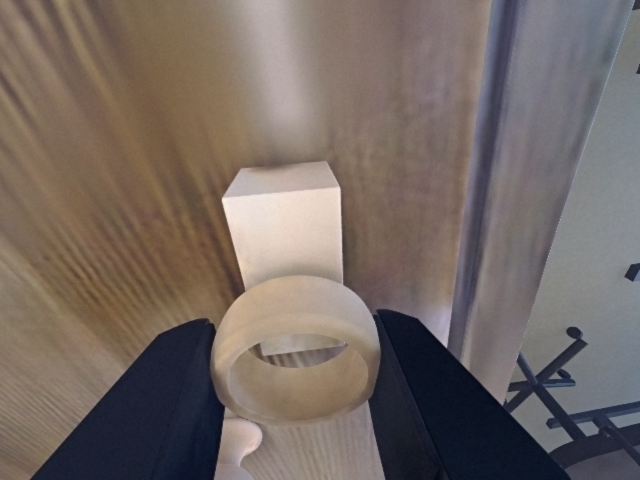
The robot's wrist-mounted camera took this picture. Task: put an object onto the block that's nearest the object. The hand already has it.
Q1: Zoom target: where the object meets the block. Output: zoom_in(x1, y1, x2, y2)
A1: zoom_in(130, 90, 480, 440)
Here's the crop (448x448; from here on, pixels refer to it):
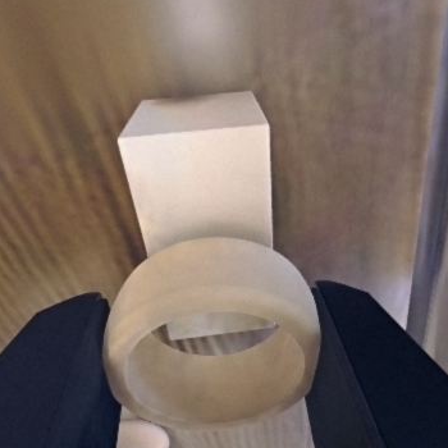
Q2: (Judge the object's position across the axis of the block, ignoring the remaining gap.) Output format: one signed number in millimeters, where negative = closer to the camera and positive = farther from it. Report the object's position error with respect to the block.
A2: 8
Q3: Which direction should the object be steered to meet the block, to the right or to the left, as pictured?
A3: It should be steered to the left.
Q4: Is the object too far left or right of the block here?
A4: right
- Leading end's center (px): (216, 308)
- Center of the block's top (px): (211, 252)
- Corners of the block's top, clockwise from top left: (116, 137), (272, 124), (275, 328), (168, 341)
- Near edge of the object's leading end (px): (214, 233)
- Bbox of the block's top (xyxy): [116, 124, 275, 341]
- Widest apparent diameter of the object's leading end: 188 px
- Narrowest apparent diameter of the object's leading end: 132 px
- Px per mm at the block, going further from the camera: 3.3
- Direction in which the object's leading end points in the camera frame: [-0.08, -0.49, 0.87]
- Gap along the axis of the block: 10 mm
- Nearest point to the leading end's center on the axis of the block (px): (212, 281)
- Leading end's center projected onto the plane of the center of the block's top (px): (214, 277)
